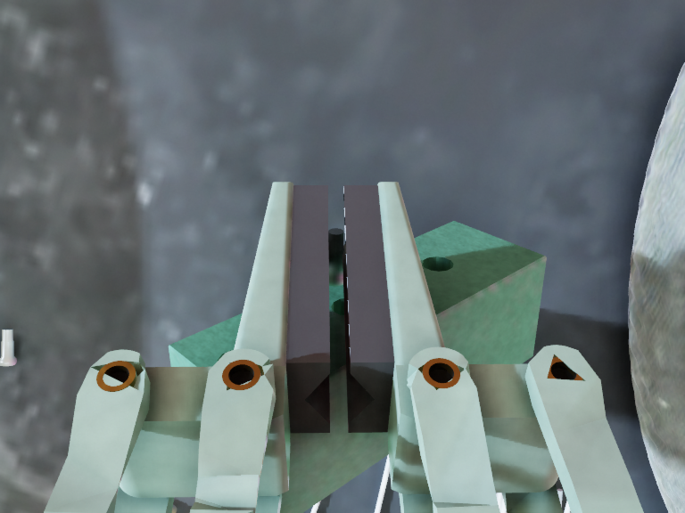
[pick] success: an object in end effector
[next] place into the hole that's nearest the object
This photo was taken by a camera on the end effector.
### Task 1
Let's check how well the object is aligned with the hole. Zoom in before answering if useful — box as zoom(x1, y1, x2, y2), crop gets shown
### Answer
zoom(290, 200, 410, 320)
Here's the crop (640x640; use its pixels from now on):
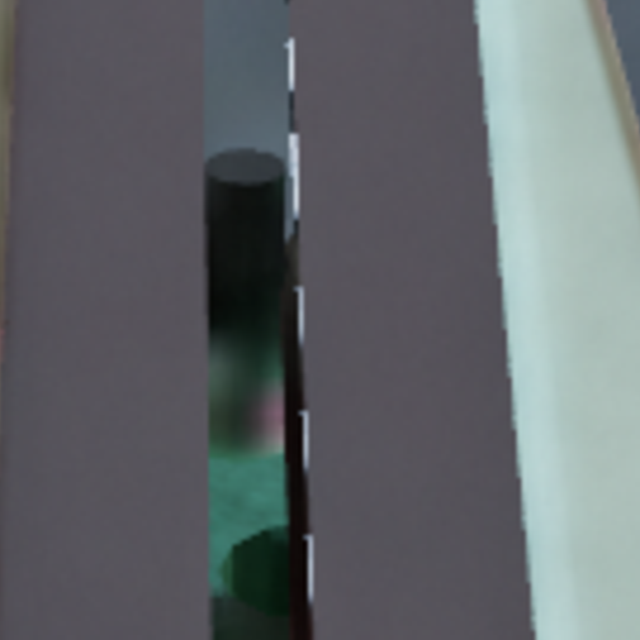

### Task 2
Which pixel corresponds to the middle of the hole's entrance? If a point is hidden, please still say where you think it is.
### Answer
[313, 570]

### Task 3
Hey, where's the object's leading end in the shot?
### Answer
[238, 438]

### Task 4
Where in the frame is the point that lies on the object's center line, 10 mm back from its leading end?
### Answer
[243, 239]

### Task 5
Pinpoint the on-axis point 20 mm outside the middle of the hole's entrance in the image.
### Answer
[312, 160]

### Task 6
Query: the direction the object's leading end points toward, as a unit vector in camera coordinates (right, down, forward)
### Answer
[-0.03, 0.89, 0.46]

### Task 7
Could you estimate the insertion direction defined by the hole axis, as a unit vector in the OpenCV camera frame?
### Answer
[0.00, 0.89, 0.46]

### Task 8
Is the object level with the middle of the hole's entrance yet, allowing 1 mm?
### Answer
No

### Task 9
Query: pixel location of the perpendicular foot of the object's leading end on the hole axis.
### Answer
[313, 494]

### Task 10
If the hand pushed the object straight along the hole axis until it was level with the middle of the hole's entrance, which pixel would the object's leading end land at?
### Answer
[239, 512]

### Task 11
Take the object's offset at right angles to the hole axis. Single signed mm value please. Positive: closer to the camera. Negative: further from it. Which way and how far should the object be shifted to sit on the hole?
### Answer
5.2

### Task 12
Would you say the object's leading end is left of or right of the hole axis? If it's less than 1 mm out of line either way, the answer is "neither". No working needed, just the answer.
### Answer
Left

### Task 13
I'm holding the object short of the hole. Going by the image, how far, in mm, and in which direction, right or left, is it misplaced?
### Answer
3.3 mm, left

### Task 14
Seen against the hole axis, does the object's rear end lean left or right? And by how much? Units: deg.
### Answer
Right, 2°
